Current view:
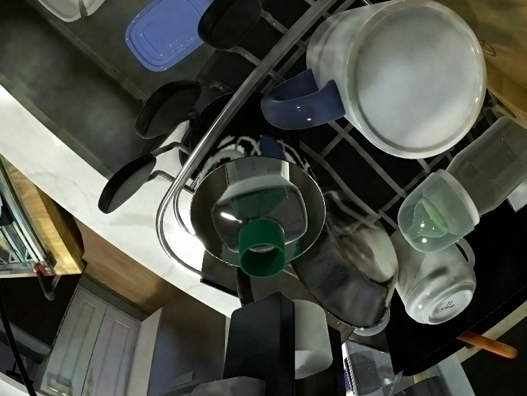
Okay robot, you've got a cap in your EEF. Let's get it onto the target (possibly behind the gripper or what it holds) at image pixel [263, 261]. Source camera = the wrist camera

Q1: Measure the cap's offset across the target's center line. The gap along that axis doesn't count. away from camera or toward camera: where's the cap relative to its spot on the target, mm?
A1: away from camera, 1.5 mm
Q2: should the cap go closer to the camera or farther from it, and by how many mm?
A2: closer to the camera, 1.5 mm
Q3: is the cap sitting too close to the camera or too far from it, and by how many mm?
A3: too far from the camera, 1.5 mm
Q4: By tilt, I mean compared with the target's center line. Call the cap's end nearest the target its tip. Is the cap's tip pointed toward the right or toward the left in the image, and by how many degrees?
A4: Toward the right, 2.5°
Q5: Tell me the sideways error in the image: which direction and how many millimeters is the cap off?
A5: Right, 8.3 mm
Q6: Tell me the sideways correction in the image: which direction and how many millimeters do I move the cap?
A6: Left, 8.3 mm
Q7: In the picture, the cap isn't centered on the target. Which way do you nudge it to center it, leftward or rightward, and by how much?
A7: Leftward, 8.3 mm
